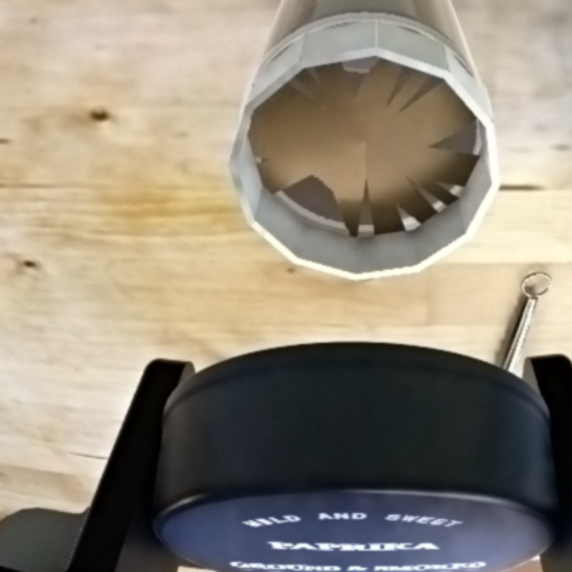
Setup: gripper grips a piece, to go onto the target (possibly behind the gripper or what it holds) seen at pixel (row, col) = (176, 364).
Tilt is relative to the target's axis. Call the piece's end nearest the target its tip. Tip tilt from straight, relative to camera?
11° toward the camera.

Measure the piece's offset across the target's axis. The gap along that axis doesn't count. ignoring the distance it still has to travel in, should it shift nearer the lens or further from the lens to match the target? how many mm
nearer the lens, 16 mm

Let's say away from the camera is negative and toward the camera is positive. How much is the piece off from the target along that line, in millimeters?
-16 mm
